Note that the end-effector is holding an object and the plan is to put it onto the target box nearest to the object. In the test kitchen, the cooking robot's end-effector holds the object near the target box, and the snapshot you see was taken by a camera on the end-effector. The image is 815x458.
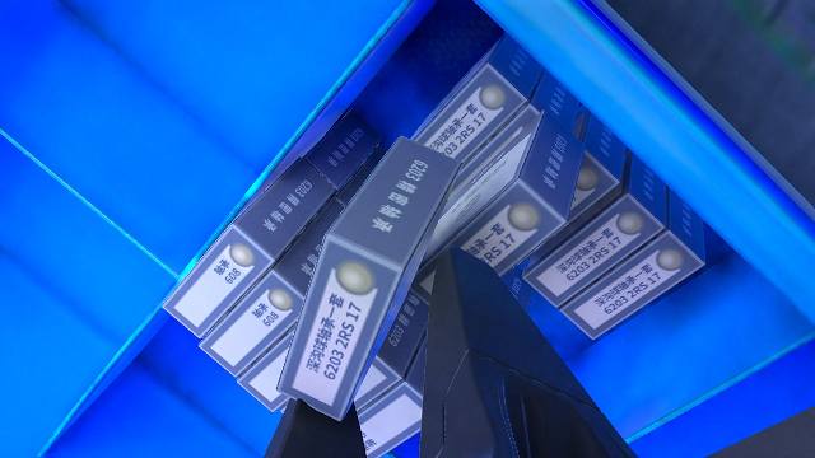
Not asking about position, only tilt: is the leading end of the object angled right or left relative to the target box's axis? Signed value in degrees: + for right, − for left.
0
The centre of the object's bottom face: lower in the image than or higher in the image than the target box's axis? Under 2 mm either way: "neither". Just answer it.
Lower
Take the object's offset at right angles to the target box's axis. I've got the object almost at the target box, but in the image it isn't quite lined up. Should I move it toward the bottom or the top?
top
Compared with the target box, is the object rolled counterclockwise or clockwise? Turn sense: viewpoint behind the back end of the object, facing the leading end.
Counterclockwise
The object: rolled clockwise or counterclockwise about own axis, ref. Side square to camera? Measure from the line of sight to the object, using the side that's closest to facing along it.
Counterclockwise
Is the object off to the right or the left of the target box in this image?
The left
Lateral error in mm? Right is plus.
-2.0 mm
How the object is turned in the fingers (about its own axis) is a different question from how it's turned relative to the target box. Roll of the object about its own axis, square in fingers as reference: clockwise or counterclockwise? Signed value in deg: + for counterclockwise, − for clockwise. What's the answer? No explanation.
20
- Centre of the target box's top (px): (456, 133)
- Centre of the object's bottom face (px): (402, 222)
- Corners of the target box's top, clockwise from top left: (487, 60), (530, 100), (429, 198), (390, 163)
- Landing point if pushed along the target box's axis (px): (449, 147)
